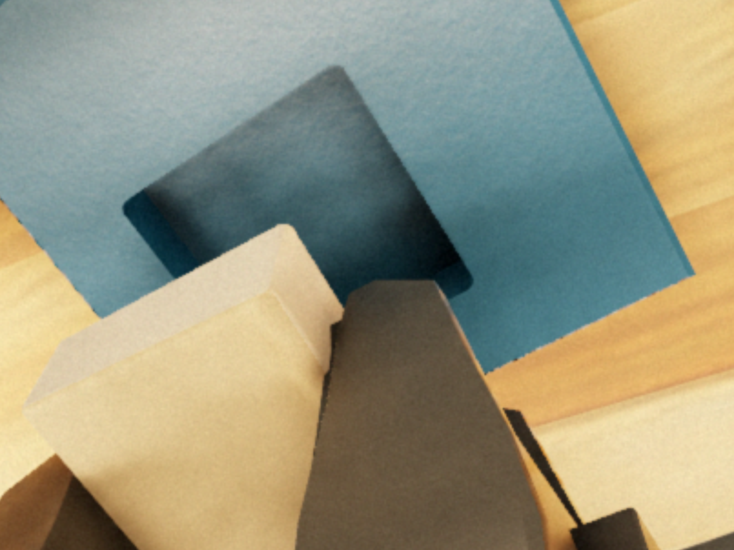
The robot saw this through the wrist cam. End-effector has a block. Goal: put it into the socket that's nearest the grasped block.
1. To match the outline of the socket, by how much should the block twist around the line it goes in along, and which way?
Anticlockwise, 2.8°.
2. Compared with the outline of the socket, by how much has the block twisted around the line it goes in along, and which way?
Clockwise, 2.8°.
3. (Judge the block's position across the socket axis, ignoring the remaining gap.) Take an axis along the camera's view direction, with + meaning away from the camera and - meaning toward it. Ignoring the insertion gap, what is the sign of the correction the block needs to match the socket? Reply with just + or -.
-
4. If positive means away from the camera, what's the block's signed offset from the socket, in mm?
+8 mm
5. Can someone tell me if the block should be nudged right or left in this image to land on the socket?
It should be nudged right.
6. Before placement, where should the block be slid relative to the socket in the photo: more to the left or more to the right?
It should be slid more to the right.
